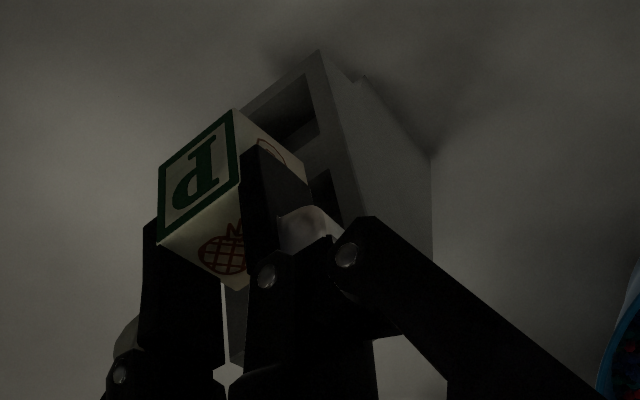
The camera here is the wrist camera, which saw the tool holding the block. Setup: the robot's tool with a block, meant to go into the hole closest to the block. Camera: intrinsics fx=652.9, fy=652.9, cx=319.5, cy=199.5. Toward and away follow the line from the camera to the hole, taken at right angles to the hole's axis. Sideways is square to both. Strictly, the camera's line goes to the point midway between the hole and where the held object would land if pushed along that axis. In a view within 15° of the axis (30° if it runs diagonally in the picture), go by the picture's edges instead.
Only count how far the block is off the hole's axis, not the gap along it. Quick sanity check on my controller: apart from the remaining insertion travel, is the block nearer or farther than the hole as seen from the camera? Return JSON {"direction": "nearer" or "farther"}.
{"direction": "farther"}

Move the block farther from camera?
No

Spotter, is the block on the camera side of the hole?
No
